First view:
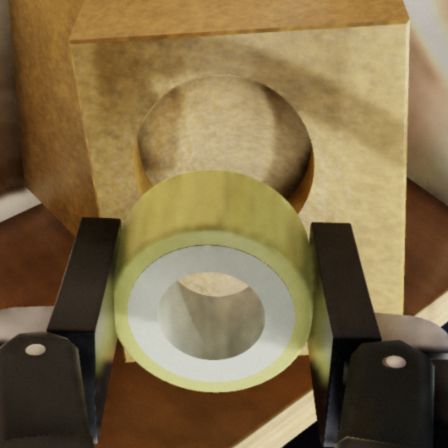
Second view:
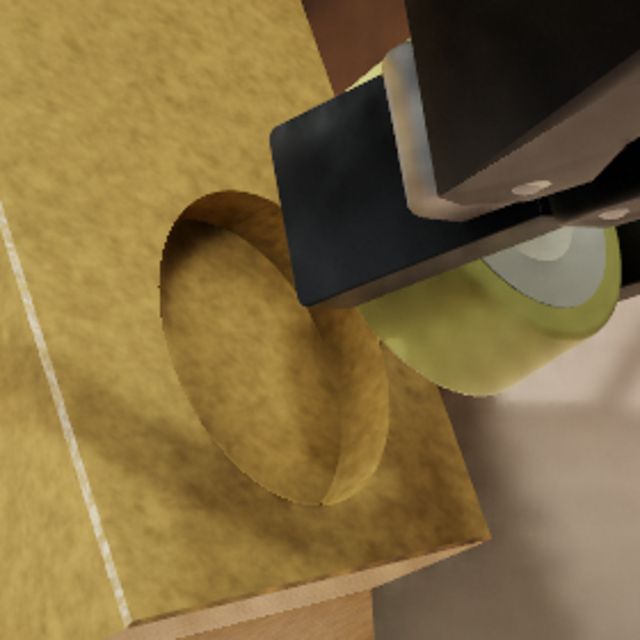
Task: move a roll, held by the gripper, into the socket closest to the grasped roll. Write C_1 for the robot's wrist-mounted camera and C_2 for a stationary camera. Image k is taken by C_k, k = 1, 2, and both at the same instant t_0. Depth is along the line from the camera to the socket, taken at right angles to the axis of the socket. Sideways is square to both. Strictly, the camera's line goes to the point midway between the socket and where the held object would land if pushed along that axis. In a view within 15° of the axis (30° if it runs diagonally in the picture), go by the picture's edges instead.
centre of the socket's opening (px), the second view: (278, 344)
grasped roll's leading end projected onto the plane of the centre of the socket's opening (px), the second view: (278, 325)

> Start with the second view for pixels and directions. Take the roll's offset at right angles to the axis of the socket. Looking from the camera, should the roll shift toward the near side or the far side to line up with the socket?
Near side
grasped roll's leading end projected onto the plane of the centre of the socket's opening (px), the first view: (219, 177)
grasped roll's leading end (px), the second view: (420, 244)
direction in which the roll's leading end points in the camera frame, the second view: [-0.61, 0.45, 0.65]
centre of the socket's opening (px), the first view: (223, 167)
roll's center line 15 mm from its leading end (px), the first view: (212, 312)
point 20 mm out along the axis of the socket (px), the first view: (220, 222)
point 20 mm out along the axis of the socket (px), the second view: (383, 285)

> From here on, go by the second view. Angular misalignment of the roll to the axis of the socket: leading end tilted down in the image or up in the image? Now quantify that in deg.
down, 5°
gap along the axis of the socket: 26.7 mm
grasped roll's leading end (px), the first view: (214, 254)

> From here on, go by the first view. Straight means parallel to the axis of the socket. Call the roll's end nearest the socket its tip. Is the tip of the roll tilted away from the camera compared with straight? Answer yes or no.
no

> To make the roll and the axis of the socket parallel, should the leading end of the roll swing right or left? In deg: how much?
right, 1°
